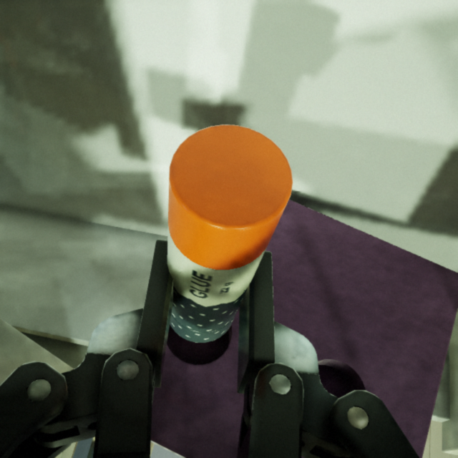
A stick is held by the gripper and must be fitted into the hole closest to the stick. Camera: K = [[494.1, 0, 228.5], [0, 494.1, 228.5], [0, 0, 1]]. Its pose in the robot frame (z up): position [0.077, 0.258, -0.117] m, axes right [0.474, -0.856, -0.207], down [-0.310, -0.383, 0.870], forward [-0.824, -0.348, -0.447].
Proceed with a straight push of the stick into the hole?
No. Move the stick 0.38 cm toward the bottom of the picture. Then push it straight in.
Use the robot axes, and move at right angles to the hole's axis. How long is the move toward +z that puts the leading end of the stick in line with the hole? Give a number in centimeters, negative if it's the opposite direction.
0.37
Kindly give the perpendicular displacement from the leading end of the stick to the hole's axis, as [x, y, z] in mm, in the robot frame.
[0.3, -0.7, 3.7]
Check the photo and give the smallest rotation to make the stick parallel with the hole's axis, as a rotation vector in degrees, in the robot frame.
[0, -1, 0]
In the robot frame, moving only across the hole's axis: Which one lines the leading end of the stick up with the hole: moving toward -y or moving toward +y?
-y
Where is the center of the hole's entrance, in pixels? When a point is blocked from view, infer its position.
[198, 330]
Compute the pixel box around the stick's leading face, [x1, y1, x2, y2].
[166, 277, 234, 343]
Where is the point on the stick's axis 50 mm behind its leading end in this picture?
[210, 256]
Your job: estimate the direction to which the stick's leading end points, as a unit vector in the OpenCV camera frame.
[-0.11, 0.45, 0.89]
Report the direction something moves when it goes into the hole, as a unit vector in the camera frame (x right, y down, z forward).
[-0.10, 0.44, 0.89]
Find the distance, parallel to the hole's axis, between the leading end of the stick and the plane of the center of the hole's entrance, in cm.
Unclear when looking along the axis: roughly 1.20 to 3.30 cm. A side view would settle it.
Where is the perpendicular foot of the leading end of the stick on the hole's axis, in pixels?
[200, 319]
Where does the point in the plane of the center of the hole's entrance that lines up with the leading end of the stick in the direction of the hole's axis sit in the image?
[198, 321]
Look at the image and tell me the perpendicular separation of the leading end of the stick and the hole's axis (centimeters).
0.38 cm
